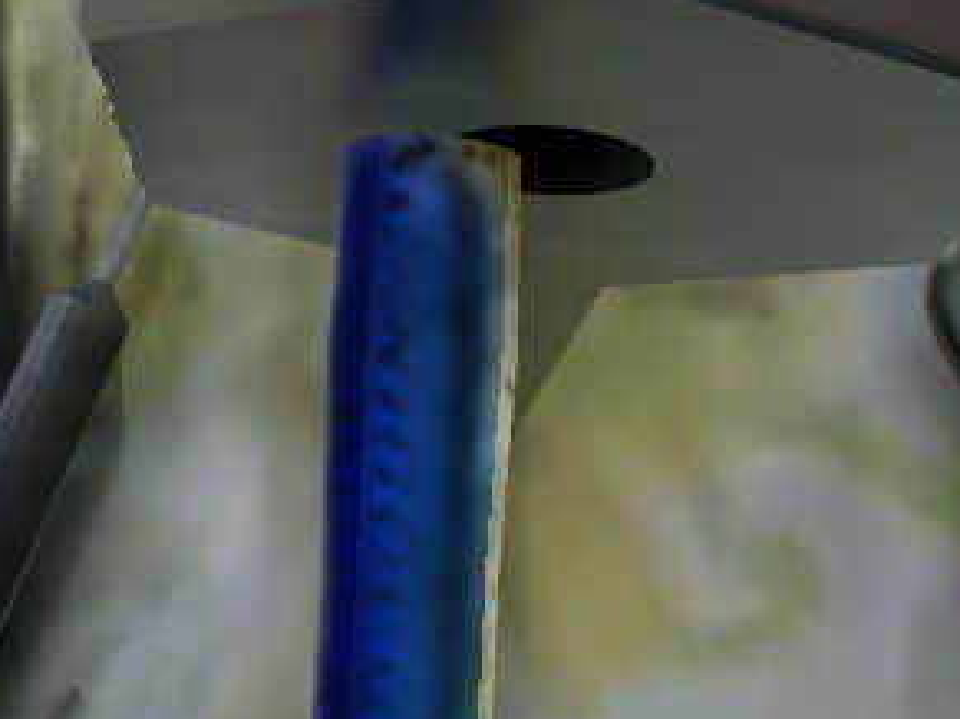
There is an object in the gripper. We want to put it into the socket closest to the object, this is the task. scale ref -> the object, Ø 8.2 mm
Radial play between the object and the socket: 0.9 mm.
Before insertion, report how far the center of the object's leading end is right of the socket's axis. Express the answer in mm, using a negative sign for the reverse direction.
-5.2

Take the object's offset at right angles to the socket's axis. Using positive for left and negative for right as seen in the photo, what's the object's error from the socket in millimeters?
+5.2 mm

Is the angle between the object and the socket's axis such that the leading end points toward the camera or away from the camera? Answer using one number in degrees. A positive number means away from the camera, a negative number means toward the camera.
-4.6

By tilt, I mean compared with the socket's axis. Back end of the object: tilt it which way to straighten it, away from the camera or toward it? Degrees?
Toward the camera, 4.6°

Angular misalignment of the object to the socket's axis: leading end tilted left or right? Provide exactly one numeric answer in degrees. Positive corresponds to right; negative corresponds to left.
-0.7

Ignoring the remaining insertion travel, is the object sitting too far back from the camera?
No.

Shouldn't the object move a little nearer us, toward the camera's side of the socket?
No
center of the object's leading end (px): [432, 156]
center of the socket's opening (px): [545, 161]
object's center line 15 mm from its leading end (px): [413, 498]
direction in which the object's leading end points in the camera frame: [0.08, -0.94, 0.33]
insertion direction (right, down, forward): [0.10, -0.91, 0.40]
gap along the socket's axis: 1.3 mm
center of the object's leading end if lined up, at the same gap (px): [544, 189]
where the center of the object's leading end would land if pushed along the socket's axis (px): [434, 128]
